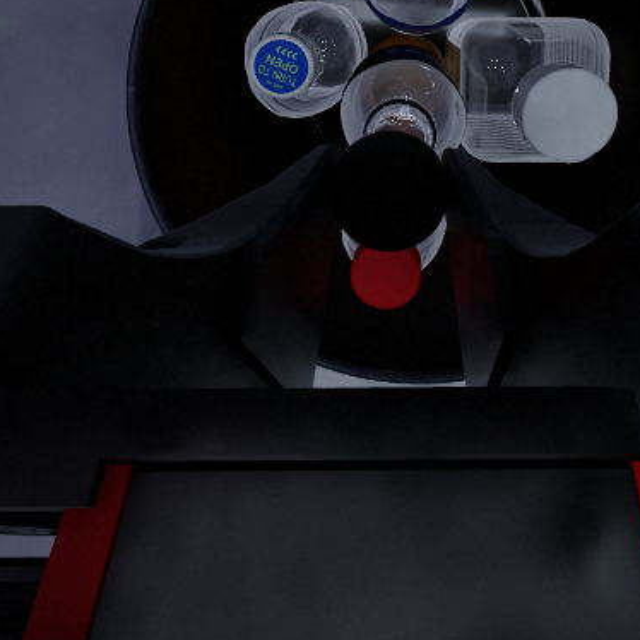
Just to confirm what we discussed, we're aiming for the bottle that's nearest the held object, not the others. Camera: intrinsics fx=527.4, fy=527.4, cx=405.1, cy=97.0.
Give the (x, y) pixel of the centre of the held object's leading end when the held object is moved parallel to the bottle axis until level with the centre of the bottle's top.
(400, 131)
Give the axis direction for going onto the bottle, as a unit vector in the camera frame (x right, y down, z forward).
[0.03, -0.15, 0.99]
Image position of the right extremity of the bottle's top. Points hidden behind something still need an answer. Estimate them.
(429, 142)
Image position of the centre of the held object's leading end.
(390, 186)
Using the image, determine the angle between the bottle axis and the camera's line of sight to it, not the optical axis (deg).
13
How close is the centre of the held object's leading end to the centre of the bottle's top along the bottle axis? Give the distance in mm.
Hard to tell from nearly end-on: roughly 60 to 82 mm. A side view would help.
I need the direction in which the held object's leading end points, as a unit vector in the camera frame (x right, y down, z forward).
[0.00, 0.06, 1.00]
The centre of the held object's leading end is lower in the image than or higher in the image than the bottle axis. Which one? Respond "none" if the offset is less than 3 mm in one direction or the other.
higher
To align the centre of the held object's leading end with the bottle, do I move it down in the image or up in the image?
down
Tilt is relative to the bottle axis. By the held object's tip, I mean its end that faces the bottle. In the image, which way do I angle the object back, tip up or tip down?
Tip up
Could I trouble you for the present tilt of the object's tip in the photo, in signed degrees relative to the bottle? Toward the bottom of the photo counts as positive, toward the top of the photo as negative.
+12°
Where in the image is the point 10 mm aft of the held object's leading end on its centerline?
(389, 191)
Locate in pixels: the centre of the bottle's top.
(398, 142)
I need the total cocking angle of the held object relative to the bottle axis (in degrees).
12
